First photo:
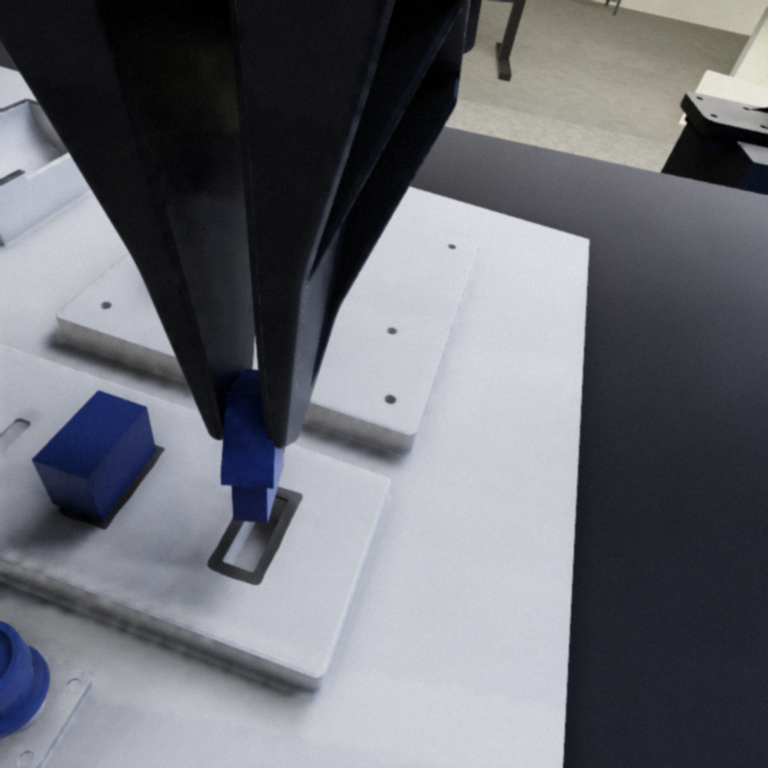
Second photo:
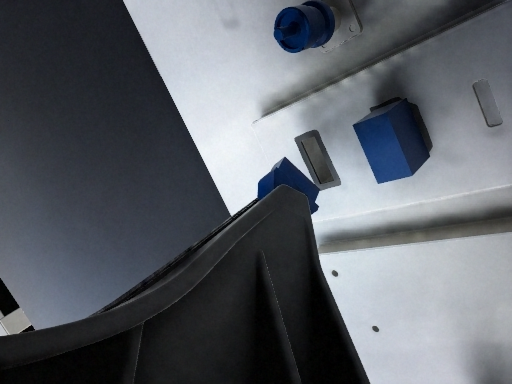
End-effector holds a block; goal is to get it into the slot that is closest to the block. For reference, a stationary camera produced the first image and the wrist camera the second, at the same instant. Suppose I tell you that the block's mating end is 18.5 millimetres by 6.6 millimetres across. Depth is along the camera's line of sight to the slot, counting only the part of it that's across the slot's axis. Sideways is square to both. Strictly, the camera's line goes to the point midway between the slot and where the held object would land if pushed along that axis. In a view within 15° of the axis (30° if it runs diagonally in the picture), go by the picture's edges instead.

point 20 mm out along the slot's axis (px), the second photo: [289, 181]

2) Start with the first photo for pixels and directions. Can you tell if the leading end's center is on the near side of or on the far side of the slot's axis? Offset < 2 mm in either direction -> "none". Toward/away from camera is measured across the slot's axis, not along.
none
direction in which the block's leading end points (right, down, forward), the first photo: [-0.08, 0.88, 0.46]
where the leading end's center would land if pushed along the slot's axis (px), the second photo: [317, 162]
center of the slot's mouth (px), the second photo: [317, 160]
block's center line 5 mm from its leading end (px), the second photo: [293, 185]
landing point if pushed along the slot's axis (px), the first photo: [260, 527]
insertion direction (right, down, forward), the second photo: [0.61, -0.42, 0.67]

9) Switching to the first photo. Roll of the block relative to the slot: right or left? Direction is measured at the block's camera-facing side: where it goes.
right

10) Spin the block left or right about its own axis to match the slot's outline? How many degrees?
13.7 degrees left
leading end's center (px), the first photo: [260, 491]
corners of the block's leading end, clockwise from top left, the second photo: [273, 165], [284, 156], [320, 189], [308, 197]
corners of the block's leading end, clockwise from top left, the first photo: [253, 463], [283, 466], [267, 522], [233, 520]
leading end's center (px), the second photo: [296, 177]

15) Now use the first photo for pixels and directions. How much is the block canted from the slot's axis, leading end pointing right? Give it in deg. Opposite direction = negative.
1.2

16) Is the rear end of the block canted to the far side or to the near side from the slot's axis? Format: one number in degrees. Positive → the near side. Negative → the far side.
-18.6

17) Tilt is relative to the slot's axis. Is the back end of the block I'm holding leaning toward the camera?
No.
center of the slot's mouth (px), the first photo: [257, 529]

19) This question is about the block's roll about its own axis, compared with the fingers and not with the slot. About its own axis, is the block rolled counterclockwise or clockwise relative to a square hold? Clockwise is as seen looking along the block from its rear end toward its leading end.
counterclockwise
